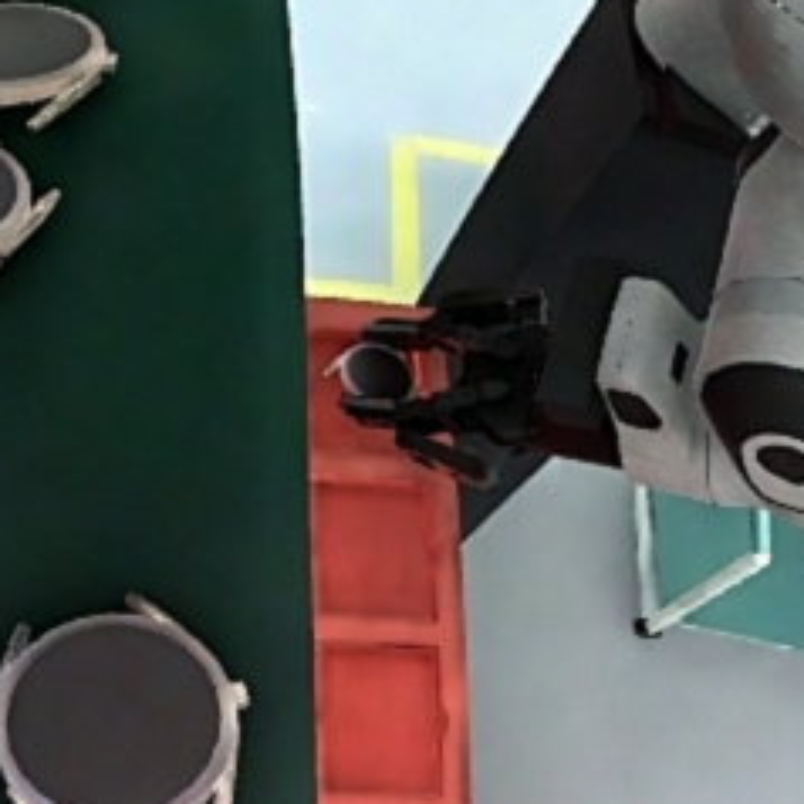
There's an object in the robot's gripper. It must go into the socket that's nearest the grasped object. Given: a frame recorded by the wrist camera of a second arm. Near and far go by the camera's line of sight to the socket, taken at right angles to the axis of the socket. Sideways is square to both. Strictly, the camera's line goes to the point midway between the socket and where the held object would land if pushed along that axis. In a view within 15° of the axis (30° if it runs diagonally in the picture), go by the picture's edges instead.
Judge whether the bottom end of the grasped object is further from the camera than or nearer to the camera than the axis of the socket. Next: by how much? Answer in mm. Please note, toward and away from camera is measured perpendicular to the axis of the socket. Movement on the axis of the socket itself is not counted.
Can't tell exactly from this view: somewhere between 2.0 mm nearer and 9.0 mm further. I'd look again from closer, or from another side.

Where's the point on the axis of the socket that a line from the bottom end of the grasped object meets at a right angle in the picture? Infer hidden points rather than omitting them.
[366, 385]

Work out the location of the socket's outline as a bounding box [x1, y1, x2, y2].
[291, 326, 435, 462]

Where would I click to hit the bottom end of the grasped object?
[372, 381]

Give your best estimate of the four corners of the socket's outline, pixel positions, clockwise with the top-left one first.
[291, 326], [424, 338], [435, 462], [299, 450]

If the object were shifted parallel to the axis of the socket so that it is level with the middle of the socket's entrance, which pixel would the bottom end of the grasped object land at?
[369, 387]

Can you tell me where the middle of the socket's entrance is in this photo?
[363, 391]

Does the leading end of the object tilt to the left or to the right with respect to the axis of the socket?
Left

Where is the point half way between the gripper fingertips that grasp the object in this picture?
[363, 371]

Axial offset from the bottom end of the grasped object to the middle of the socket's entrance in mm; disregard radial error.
Unclear at this size: about 0 to 71 mm. A closer look would help.
